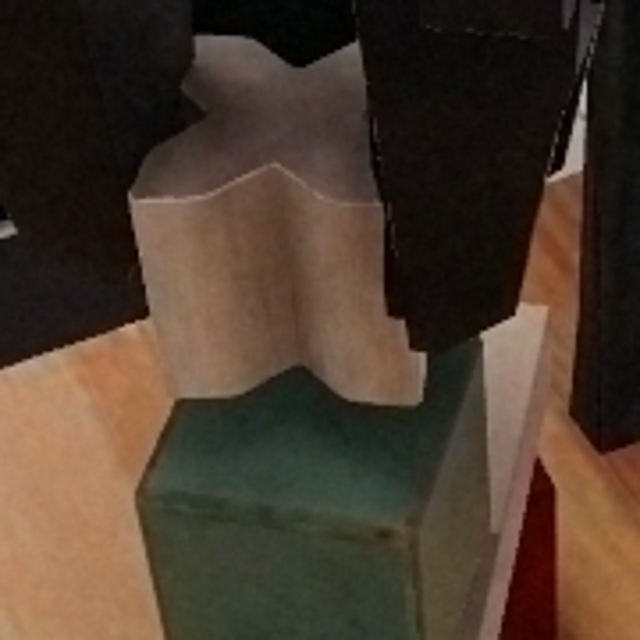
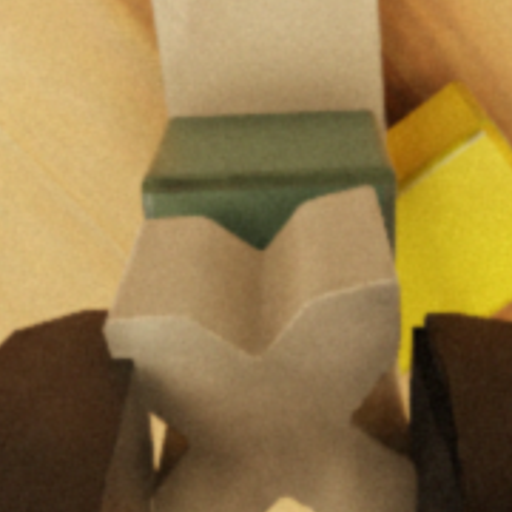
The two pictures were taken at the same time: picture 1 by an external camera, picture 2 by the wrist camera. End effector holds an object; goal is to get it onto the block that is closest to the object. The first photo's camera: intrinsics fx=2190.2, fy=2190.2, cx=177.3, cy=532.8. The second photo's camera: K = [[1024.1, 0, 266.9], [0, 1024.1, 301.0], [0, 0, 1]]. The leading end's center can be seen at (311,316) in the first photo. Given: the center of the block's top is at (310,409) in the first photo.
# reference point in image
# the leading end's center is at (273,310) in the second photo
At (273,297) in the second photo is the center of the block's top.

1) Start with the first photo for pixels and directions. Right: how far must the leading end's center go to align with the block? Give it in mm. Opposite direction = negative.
-1.2
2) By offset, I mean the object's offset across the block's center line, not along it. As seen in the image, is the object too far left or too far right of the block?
Too far right
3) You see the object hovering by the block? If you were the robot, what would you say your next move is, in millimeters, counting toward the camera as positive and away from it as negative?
+2.8 mm
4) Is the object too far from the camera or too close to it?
Too far from the camera, by 2.8 mm.
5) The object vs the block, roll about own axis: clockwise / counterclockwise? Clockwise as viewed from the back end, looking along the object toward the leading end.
counterclockwise
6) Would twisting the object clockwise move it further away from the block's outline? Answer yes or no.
No
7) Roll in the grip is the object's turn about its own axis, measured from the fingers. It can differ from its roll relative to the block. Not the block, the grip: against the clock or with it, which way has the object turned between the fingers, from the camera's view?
against
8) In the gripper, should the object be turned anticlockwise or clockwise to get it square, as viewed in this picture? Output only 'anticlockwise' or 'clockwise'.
clockwise
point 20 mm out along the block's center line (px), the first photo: (292,257)
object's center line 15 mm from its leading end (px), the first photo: (297,196)
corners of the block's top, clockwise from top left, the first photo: (217,293), (486,326), (414,539), (126,495)
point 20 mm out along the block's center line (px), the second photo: (273,381)
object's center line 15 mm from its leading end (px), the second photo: (272,377)
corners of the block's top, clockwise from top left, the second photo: (137,180), (398,169), (395,403), (160,411)
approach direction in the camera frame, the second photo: [0.00, -0.42, 0.91]
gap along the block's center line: 9.8 mm
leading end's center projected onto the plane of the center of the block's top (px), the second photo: (273,273)
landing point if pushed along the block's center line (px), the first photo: (320,388)
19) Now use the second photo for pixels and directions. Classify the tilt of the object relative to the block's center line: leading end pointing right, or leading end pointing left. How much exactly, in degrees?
right, 0.4°
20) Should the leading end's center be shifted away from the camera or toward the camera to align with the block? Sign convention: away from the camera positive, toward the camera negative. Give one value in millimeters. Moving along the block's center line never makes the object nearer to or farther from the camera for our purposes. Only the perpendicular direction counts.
3.0
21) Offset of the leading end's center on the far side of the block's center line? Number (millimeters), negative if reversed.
-3.0
